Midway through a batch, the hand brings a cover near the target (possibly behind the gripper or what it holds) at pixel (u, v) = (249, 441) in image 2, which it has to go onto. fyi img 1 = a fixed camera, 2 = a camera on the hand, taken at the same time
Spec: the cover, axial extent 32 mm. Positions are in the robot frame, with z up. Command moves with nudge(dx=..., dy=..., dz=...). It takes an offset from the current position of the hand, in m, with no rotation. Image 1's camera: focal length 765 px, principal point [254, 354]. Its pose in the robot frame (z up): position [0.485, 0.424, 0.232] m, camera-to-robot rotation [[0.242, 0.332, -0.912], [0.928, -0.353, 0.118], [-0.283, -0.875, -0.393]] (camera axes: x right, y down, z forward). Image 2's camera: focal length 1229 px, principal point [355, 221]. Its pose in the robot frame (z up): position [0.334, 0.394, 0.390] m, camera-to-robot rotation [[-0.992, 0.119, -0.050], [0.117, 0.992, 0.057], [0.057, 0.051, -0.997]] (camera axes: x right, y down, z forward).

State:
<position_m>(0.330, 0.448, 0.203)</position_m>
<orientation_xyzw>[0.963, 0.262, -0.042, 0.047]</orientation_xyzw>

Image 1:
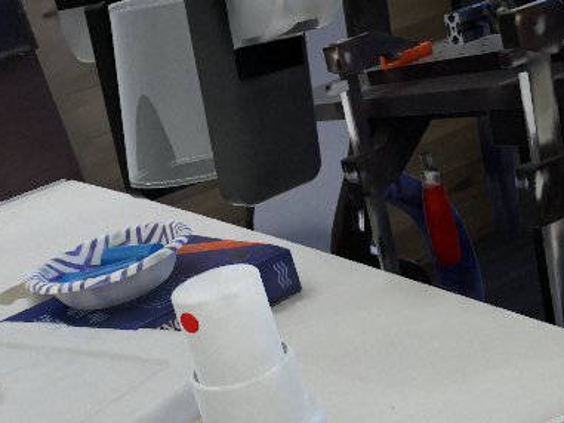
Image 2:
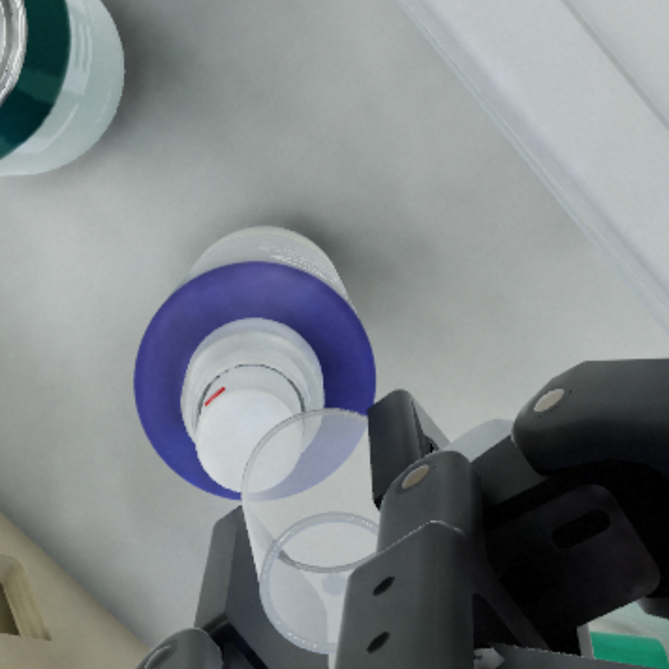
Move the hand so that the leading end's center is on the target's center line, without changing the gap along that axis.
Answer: nudge(dx=0.012, dy=-0.005, dz=0.000)

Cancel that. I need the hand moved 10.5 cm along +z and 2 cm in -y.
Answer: nudge(dx=0.000, dy=-0.020, dz=0.105)
